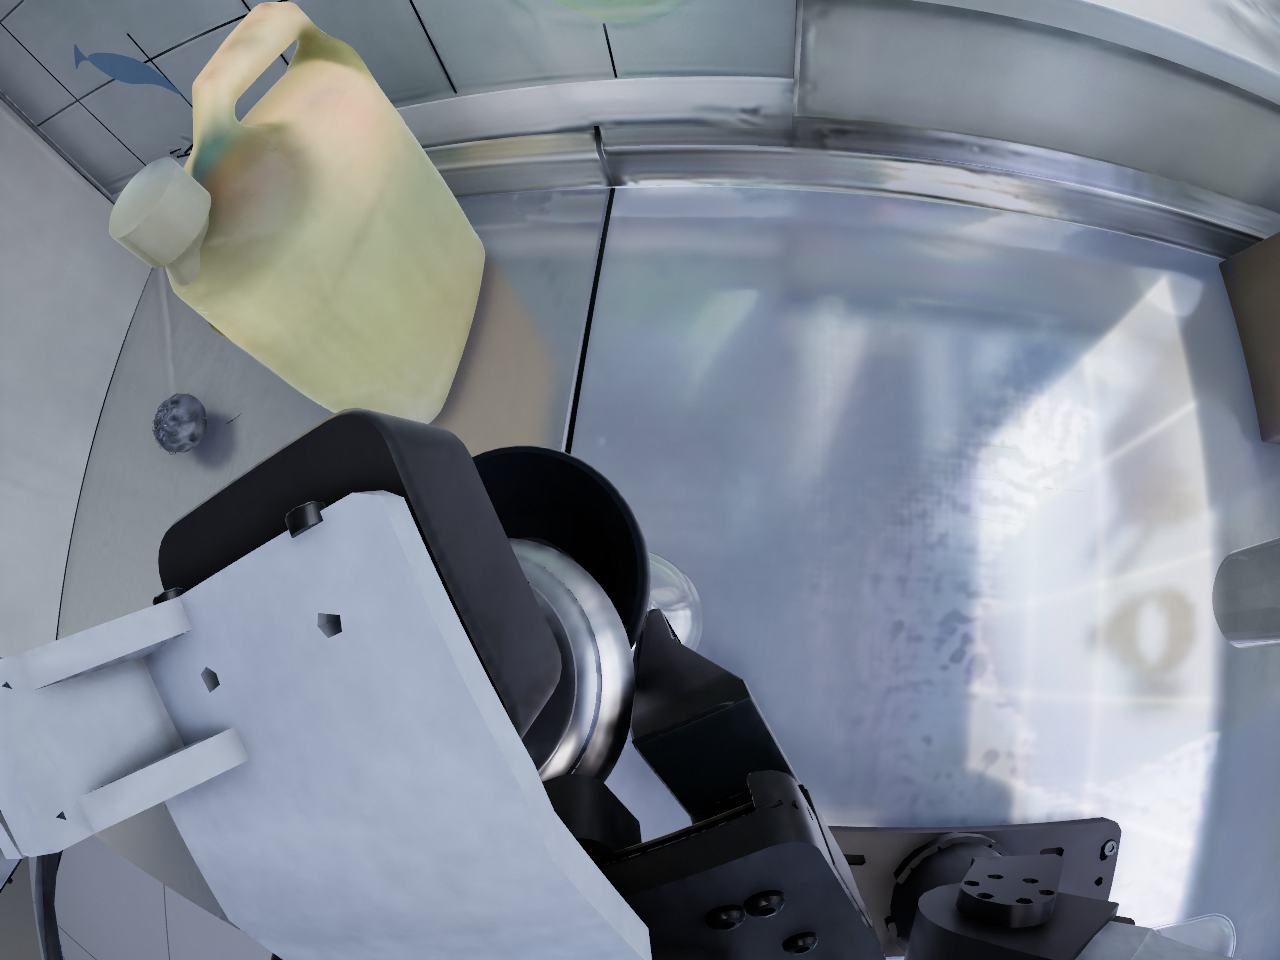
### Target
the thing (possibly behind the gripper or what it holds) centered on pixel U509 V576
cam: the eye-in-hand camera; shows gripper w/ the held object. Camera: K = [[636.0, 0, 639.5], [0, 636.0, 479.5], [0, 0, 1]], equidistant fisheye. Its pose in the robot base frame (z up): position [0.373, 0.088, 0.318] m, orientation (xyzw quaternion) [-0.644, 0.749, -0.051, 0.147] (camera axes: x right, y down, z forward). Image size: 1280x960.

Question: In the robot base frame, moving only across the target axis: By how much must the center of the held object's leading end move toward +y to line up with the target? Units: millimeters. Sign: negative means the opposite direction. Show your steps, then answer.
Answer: Move toward the bottom of the picture ≈ -23.9 mm, along [-0.98, 0.22, 0.00]
Move further from the camera ≈ 1.2 mm, along [0.22, 0.98, 0.00]
y: -23.9 × 0.22 + 1.2 × 0.98 = -4.1 mm
=> -4.1
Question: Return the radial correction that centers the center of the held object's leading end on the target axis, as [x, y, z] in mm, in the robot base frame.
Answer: [23.6, -4.0, 0.0]
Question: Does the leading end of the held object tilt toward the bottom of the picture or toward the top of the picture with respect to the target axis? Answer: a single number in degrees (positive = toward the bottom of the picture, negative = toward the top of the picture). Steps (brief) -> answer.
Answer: Leading end at [488, 685]
10 mm back along its center line: [463, 681]
If it were straight, that would be at [469, 687]
The difference has a component of 5.2 px toward the top of the picture
At about 5.11 px/mm, that's 5.2 / 5.11 = 1.0 mm
Its back end leans asin(1.0 / 10) = 6° that way, so its leading end points toward the bottom of the picture
=> +6
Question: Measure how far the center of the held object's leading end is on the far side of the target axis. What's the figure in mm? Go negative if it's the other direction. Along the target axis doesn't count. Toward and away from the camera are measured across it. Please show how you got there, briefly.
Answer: Leading end at [488, 685], target at [509, 576]
Gap along the axis ≈ 8.0 mm
Pushed straight on, it lands at [502, 684]
Its miss has a component of 5.2 px nearer to the camera
Scale that way ≈ 4.25 px/mm
Offset = 5.2 / 4.25 = 1.2 mm
=> -1.2
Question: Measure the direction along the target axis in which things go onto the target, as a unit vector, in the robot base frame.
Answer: [0.00, 0.00, -1.00]
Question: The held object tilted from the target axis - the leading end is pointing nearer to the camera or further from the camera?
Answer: Nearer
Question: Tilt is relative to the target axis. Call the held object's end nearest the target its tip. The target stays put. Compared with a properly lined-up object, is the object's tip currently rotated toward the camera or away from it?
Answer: The tip is rotated 8° toward the camera.
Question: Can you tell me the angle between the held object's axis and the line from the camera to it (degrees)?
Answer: 30°
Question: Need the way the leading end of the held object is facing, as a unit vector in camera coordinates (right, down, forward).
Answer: [0.28, 0.37, 0.89]
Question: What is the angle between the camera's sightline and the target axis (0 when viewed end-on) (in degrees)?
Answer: 22°
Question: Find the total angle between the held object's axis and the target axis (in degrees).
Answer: 10°
